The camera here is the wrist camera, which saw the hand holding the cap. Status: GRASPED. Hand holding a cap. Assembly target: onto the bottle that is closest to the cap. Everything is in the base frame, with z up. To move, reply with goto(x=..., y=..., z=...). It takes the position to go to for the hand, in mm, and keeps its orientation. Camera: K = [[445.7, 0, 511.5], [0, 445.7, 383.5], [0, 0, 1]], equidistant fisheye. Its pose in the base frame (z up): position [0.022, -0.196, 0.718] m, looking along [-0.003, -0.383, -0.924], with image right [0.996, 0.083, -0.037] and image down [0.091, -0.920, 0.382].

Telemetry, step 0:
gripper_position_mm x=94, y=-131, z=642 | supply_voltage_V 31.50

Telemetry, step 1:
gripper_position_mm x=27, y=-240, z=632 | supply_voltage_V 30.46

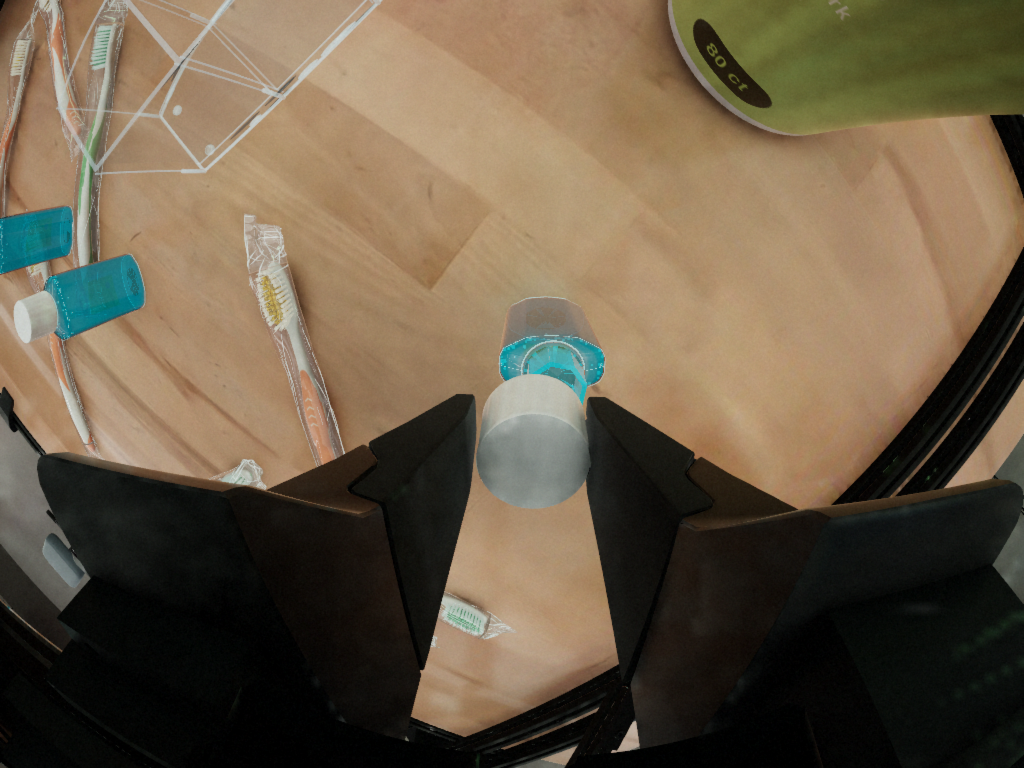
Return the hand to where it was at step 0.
goto(x=94, y=-131, z=642)
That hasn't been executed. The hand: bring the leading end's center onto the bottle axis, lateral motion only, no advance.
goto(x=34, y=-244, z=632)
